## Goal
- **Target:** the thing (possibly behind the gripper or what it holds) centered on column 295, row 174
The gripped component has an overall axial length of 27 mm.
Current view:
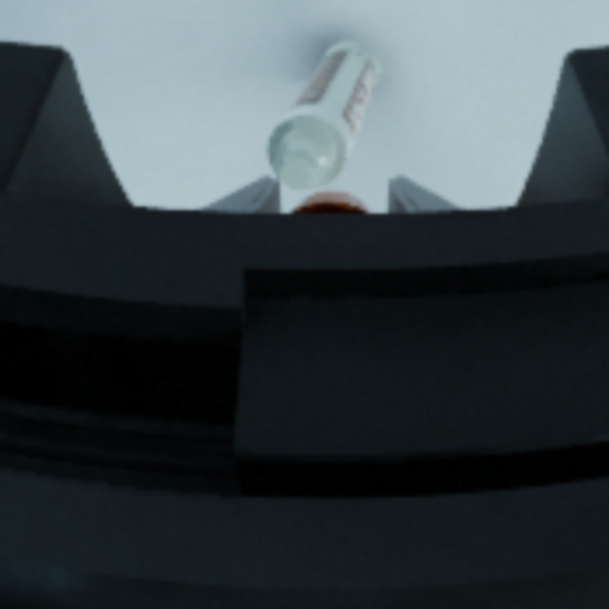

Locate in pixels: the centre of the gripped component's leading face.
(334, 230)

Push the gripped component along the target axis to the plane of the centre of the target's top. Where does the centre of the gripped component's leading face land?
(347, 179)

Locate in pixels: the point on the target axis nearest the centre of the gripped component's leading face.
(274, 223)

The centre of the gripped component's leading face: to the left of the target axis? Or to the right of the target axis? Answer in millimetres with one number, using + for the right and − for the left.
10

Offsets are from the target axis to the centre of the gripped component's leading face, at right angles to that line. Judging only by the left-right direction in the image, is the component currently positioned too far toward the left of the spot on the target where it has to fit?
No

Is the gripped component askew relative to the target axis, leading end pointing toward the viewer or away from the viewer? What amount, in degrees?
Unclear from this view: somewhere between 14.0 degrees toward and 20.0 degrees away. A closer look or another angle would help.
